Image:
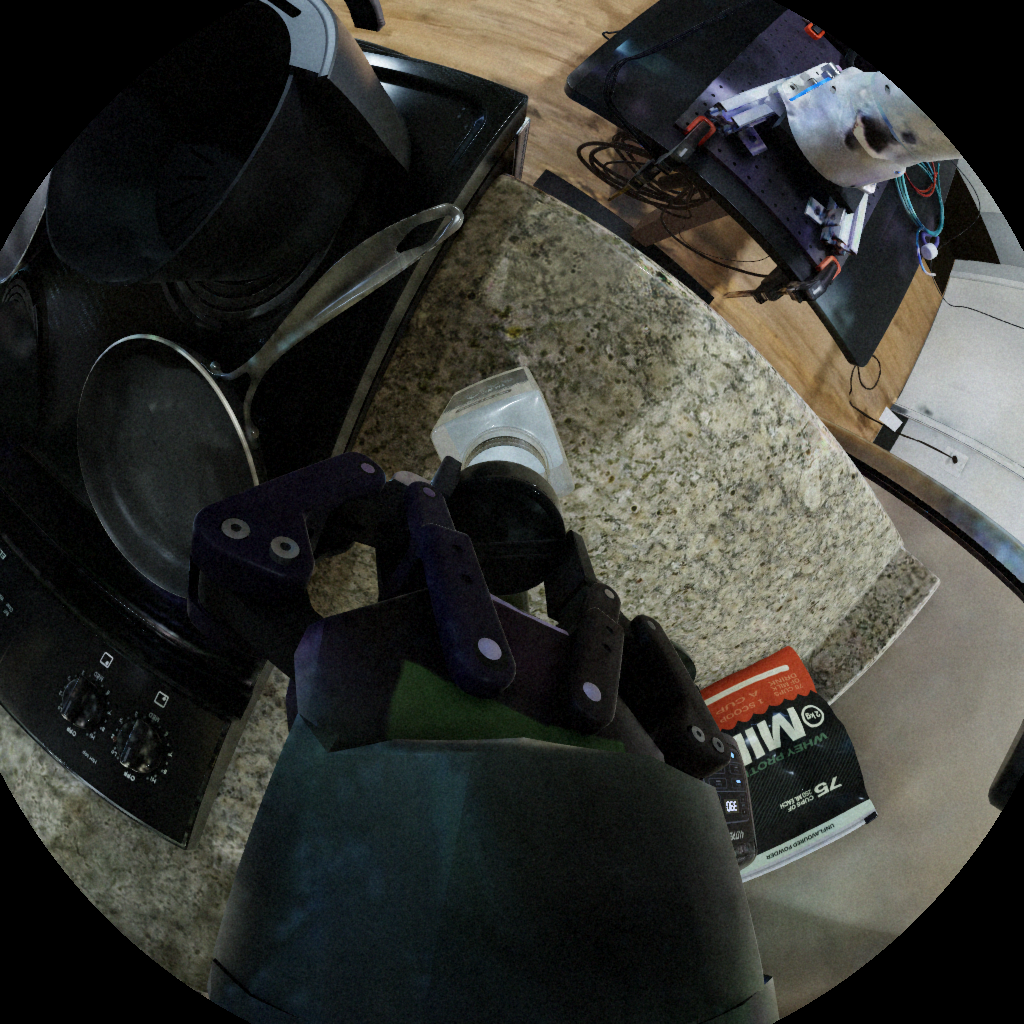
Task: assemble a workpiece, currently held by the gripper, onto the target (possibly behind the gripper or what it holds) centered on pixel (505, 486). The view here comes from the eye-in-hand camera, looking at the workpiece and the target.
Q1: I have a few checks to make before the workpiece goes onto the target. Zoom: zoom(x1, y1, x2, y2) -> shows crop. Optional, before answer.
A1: zoom(390, 410, 600, 620)
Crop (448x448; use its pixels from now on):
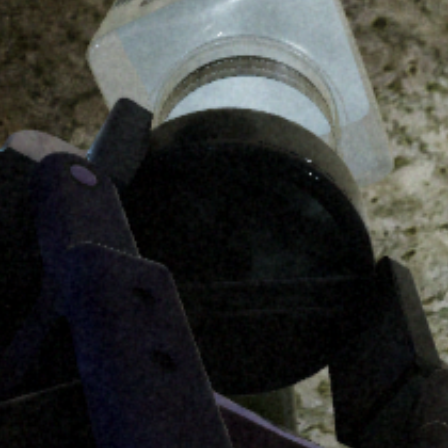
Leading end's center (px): (232, 233)
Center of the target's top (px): (246, 163)
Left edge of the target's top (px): (147, 164)
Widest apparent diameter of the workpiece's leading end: 268 px
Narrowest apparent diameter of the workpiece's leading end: 236 px
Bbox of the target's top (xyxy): [148, 70, 342, 248]
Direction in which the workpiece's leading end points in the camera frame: [0.02, -0.46, 0.89]
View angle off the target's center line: 24 deg
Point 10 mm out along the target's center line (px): (246, 180)
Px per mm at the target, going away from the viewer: 3.7
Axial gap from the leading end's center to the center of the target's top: 42.4 mm
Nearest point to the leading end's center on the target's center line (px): (248, 248)
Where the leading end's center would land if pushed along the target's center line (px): (233, 150)
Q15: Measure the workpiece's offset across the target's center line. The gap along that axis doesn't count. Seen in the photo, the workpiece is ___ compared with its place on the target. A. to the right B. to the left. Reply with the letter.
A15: B
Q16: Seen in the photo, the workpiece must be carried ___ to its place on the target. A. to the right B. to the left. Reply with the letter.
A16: A
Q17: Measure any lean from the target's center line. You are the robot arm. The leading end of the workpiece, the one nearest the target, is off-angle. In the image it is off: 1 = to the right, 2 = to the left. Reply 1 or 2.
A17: 1
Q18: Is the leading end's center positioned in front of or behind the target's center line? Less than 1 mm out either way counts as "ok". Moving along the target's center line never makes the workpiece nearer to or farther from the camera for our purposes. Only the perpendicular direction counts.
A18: In front
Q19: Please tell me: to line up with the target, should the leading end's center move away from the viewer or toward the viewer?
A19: Away
